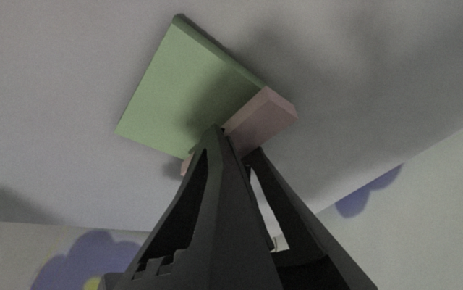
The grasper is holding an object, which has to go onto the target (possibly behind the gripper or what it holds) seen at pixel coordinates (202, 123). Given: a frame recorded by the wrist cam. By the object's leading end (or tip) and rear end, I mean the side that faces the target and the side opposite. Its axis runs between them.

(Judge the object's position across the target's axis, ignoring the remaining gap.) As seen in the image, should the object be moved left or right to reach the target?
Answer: Left
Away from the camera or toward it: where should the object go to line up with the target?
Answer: Toward it
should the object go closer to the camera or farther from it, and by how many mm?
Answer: closer to the camera, 2 mm
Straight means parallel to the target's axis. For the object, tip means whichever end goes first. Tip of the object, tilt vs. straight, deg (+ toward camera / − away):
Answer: 3°
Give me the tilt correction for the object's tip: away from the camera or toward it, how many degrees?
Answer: Away from the camera, 3°
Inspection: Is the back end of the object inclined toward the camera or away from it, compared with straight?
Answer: The back end is inclined 3° away from the camera.
